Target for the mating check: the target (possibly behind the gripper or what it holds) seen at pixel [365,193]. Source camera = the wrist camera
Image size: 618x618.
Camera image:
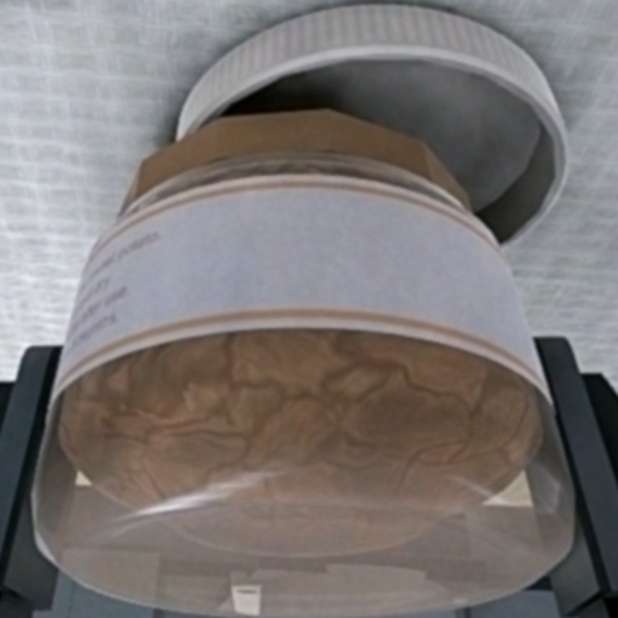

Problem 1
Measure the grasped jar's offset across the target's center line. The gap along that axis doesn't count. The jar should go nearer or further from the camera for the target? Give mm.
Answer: Nearer, 7.5 mm.
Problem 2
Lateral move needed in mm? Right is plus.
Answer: 16.3 mm
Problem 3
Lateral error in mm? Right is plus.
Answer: -16.3 mm
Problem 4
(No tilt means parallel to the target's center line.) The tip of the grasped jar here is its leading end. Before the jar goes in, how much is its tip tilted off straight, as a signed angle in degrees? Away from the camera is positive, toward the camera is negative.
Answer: +3°
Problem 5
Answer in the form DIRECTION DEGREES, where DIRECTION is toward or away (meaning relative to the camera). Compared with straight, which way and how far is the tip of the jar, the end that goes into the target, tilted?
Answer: away 3
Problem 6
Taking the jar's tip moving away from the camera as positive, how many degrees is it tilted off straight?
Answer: 3°
